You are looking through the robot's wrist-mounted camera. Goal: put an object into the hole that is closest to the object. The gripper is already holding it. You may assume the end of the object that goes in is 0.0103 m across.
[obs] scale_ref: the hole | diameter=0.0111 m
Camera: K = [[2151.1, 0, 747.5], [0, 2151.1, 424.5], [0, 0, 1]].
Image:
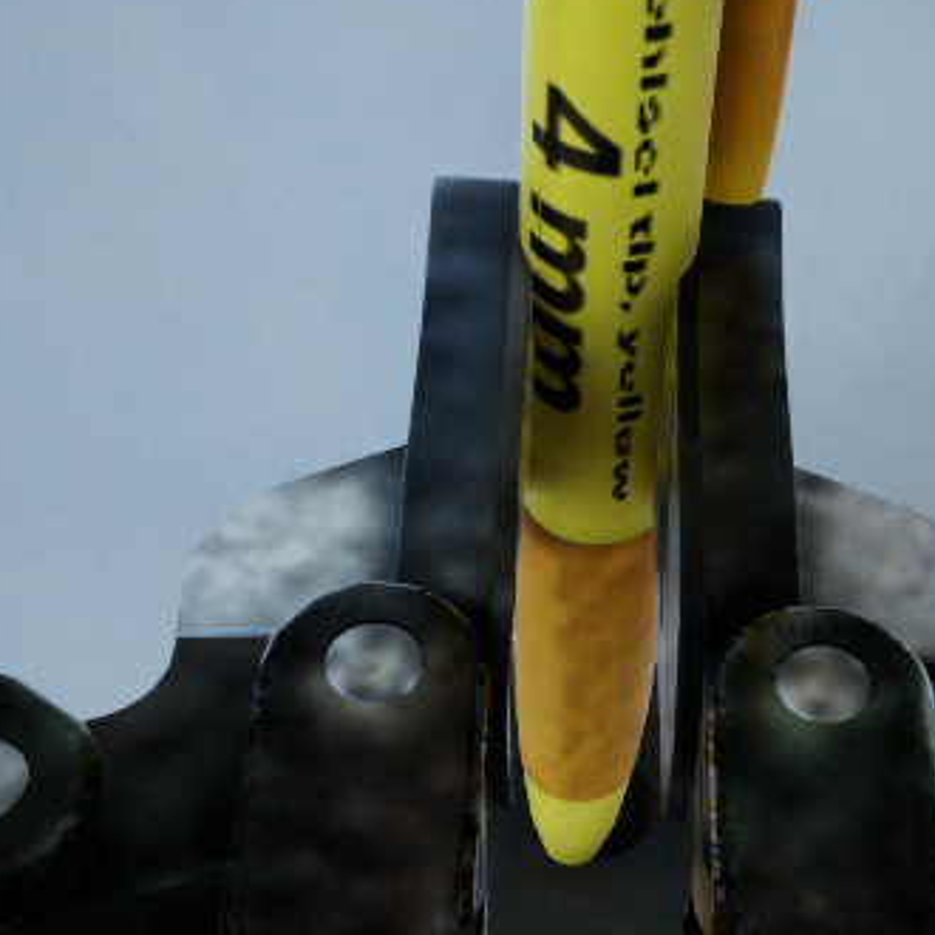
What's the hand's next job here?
Move the object 2.0 mm right and 4.5 mm away from the camera. Then push it straight in.
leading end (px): [572, 842]
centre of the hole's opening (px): [596, 805]
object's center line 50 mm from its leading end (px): [593, 490]
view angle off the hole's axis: 31 degrees
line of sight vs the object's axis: 31 degrees
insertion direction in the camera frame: [-0.09, 0.66, 0.75]
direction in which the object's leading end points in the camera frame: [-0.09, 0.67, 0.74]
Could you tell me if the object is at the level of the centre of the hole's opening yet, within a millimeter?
yes
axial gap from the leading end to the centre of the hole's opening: 0.7 mm
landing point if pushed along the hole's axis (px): [572, 846]
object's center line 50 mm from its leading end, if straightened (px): [590, 494]
